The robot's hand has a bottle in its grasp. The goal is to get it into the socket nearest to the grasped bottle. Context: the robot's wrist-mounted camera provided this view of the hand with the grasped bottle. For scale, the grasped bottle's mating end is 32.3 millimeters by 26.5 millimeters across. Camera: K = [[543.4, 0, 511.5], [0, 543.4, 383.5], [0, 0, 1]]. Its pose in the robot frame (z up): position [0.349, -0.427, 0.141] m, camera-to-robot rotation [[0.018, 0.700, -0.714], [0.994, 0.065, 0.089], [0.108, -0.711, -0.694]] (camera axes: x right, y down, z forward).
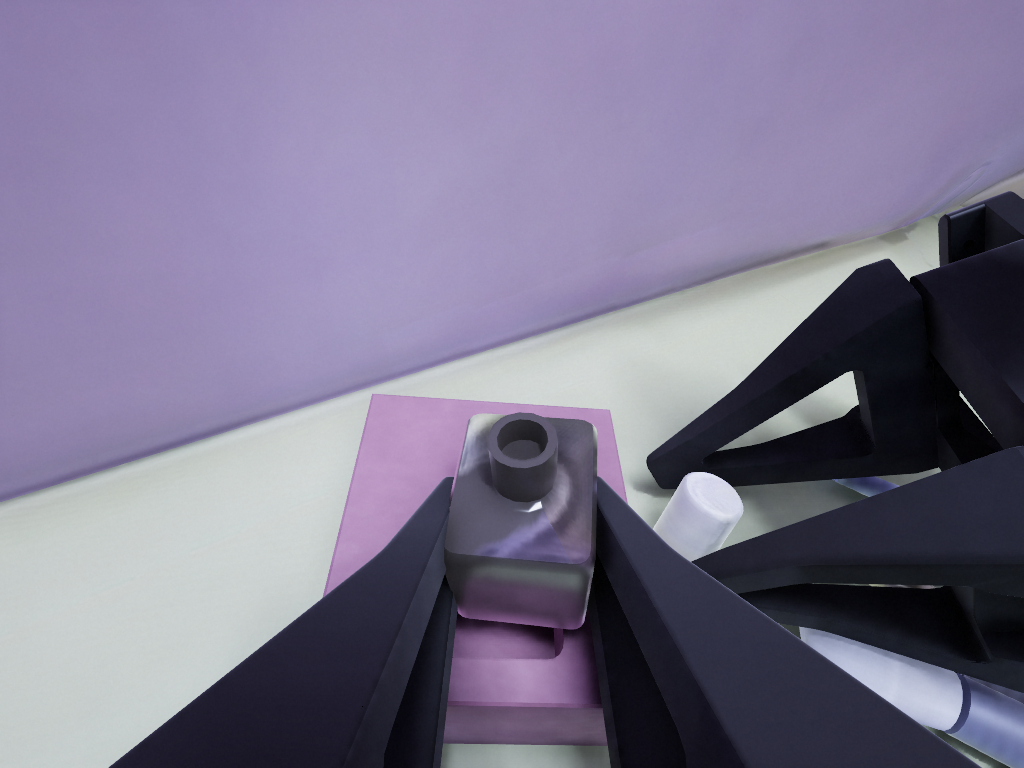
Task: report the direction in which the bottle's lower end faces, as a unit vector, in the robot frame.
[-0.05, 0.11, -0.99]
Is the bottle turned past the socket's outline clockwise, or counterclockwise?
clockwise
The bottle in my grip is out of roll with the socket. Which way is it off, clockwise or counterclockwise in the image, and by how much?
Clockwise, by 7°.
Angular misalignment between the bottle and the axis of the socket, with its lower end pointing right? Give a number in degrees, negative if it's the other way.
6
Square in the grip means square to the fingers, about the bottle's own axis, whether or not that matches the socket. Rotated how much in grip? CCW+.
-7°
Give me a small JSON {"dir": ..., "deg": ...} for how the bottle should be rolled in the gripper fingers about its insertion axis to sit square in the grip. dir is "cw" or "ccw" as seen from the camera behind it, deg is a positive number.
{"dir": "ccw", "deg": 7}
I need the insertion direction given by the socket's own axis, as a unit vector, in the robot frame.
[0.00, 0.00, -1.00]
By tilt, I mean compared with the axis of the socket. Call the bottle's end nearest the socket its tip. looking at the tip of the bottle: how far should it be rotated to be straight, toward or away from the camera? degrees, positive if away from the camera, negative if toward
-4°
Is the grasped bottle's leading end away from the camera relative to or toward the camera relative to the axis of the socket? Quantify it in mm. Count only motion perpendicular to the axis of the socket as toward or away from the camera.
4.5 mm away
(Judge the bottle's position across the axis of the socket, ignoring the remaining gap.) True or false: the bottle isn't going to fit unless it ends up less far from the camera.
True
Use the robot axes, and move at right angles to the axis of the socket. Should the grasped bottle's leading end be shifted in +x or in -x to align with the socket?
+x
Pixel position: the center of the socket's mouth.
(490, 570)
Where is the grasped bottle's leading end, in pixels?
(526, 552)
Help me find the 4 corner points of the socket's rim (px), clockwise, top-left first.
(428, 496), (553, 503), (566, 660), (409, 656)
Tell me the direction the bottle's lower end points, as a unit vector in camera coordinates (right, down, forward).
[0.00, 0.68, 0.73]
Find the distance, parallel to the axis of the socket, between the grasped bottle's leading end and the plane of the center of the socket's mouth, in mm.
3.1 mm
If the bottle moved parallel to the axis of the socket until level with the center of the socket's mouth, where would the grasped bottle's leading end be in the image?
(524, 559)
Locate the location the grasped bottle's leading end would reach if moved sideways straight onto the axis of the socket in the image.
(491, 563)
